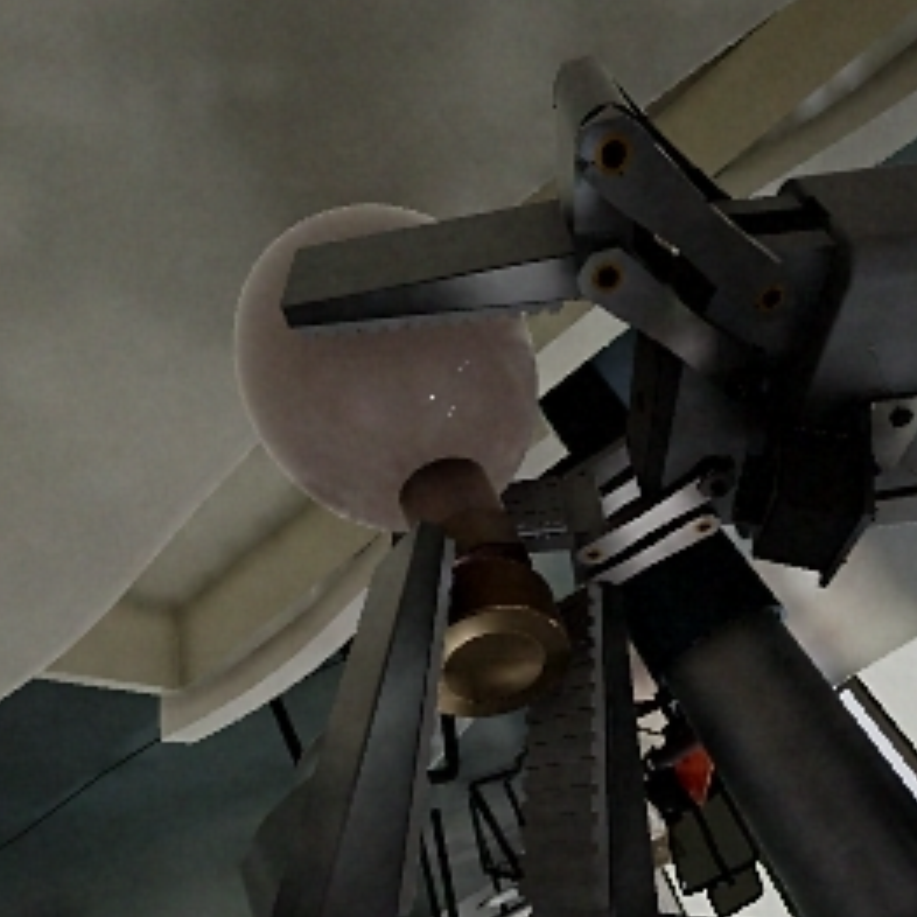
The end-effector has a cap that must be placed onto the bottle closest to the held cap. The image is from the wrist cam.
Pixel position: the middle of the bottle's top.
(482, 577)

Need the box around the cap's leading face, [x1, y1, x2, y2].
[408, 555, 553, 664]

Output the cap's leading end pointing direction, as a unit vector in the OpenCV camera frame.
[-0.24, -0.58, 0.78]

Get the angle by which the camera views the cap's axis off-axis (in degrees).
44°

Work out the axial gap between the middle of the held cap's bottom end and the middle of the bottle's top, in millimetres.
9.3 mm

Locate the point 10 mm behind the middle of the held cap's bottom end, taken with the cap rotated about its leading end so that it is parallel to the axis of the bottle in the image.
(500, 656)

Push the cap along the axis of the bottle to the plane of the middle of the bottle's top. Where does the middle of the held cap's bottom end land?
(468, 578)

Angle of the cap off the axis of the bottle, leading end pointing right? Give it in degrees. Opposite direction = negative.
+7

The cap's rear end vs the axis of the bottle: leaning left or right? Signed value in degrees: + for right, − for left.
-7

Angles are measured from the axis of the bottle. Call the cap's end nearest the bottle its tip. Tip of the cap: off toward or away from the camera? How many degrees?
Away, 17°
